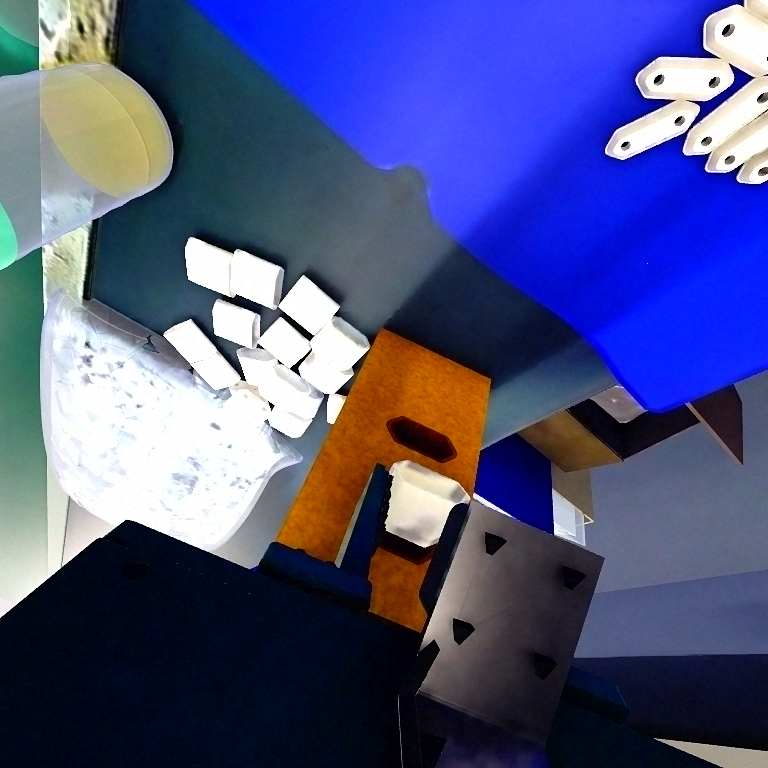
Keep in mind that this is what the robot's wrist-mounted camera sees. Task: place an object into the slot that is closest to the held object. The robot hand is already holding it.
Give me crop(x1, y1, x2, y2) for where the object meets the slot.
crop(310, 450, 470, 610)
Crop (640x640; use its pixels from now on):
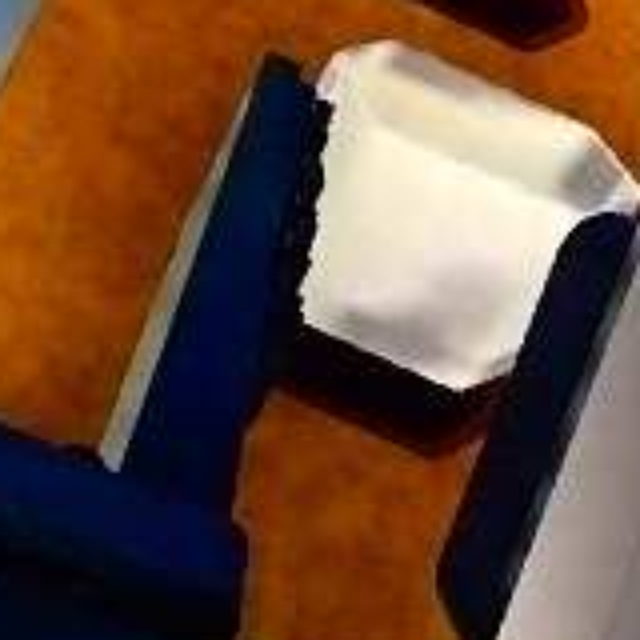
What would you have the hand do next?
Tilt the object's back end 4 deg left and 15 deg down in the image, pivoting on its leading end. Then slide it straight in.
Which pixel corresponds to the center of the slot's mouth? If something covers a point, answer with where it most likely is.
(341, 330)
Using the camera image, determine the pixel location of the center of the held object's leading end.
(370, 303)
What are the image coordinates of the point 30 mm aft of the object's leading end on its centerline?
(482, 134)
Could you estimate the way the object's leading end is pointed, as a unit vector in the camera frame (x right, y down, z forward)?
[-0.37, 0.77, 0.52]
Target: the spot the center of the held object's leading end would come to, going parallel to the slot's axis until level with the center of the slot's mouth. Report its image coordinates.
(341, 333)
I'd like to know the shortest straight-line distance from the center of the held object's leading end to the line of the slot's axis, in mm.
0.4 mm
